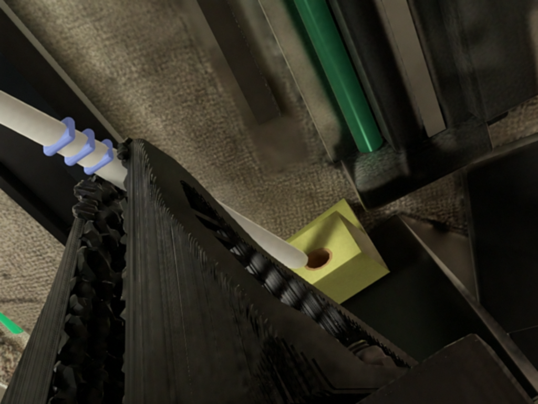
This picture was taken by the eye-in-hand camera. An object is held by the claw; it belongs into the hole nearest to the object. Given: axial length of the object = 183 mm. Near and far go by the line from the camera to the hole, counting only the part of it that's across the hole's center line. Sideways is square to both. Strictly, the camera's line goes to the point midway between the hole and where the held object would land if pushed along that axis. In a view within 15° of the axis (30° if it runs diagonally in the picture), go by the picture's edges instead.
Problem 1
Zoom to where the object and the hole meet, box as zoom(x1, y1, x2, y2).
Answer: zoom(250, 210, 360, 320)
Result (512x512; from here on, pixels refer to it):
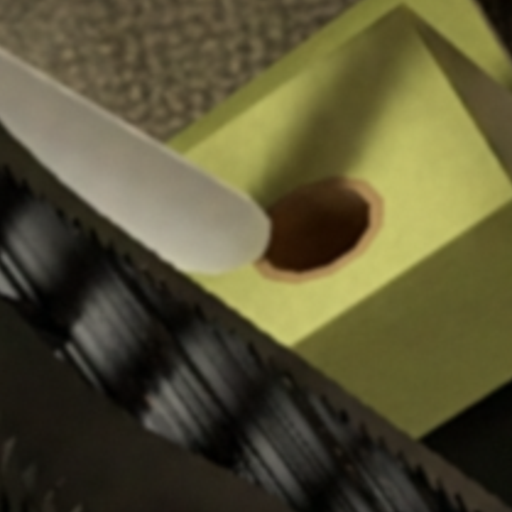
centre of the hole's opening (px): [315, 230]
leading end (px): [246, 250]
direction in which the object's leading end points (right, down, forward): [0.48, 0.33, 0.81]
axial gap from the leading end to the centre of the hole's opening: 3 mm
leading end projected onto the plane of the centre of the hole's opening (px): [258, 256]
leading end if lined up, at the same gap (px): [303, 224]

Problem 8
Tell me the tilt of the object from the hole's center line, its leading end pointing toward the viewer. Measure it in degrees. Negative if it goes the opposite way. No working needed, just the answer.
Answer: 1.1

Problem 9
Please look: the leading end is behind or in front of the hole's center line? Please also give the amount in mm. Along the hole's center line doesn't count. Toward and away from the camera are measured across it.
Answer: behind, 4 mm

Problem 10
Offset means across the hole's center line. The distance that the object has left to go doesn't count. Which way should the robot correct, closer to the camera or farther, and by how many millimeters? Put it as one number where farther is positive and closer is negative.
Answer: -4 mm

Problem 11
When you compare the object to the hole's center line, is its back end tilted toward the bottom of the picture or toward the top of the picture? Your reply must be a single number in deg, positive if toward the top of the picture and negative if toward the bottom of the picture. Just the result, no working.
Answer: 0.7
